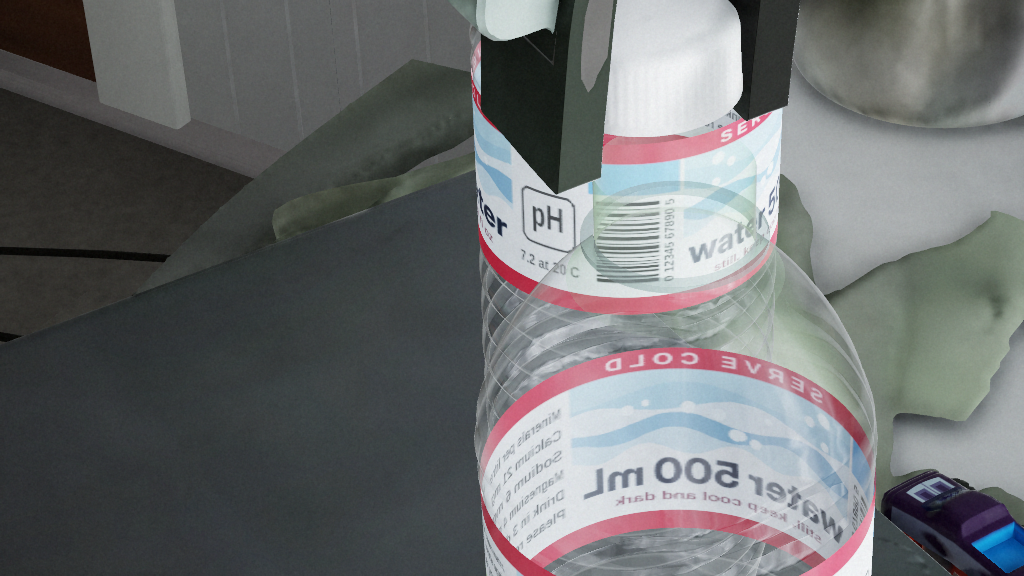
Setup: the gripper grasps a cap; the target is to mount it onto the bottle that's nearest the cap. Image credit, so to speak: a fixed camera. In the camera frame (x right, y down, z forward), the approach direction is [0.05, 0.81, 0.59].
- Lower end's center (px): (646, 87)
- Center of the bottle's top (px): (674, 230)
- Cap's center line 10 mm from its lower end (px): (643, 24)
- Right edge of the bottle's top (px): (770, 229)
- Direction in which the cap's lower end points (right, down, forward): [0.06, 0.82, 0.56]
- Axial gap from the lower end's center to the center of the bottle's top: 25.2 mm
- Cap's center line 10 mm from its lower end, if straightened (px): (645, 25)
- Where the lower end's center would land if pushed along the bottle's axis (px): (648, 234)
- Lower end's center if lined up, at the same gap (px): (673, 83)
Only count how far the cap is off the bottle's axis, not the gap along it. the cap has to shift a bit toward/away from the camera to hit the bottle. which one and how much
away, 1.0 mm
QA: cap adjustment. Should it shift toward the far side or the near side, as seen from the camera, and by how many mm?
Far side, 1.0 mm
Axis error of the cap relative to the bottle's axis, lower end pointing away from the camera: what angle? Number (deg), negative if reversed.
-1
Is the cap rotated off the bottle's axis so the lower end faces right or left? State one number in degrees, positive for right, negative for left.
+1
